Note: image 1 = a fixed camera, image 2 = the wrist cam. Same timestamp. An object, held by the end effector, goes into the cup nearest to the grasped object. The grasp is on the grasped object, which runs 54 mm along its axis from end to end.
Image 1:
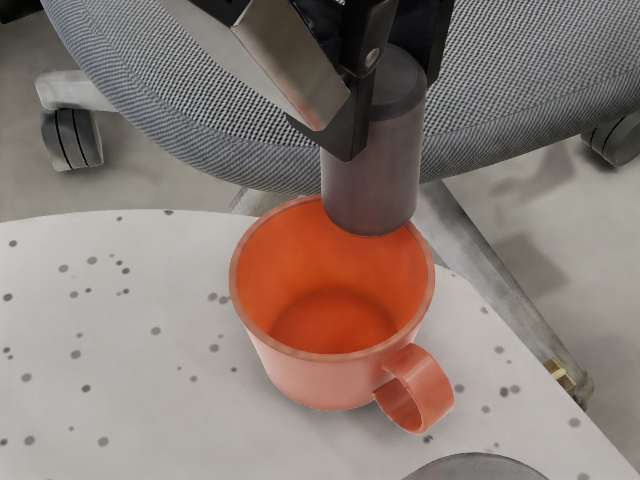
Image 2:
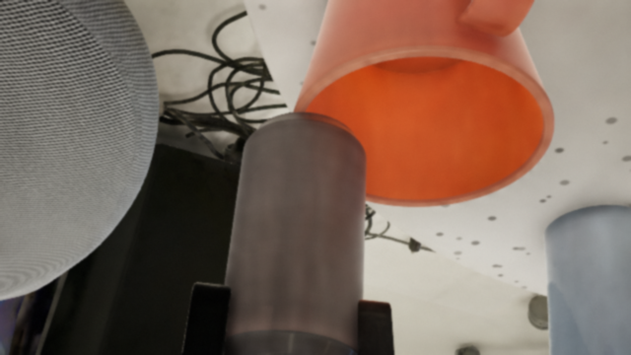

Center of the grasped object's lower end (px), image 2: (305, 144)
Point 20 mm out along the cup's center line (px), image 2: (421, 218)
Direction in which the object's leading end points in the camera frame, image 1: [0.02, 0.61, 0.79]
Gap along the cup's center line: 0.1 mm
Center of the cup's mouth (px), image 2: (419, 140)

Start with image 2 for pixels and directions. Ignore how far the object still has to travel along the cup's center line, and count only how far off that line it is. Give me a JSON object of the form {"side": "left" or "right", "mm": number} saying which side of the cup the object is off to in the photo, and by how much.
{"side": "left", "mm": 25.6}

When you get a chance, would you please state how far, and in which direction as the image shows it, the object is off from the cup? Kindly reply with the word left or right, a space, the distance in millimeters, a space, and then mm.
left 25.6 mm
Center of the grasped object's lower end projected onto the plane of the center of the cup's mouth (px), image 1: (369, 207)
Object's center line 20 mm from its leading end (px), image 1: (370, 161)
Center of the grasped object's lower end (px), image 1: (369, 206)

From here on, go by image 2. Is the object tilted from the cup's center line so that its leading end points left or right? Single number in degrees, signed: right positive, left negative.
0
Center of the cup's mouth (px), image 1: (331, 271)
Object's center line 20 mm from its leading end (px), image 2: (299, 220)
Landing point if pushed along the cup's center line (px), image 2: (305, 143)

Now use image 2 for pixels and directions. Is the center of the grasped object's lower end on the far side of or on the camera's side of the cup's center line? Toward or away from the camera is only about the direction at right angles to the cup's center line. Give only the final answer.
Far side

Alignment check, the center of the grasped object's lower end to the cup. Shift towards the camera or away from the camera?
Towards
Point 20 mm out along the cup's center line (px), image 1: (330, 227)
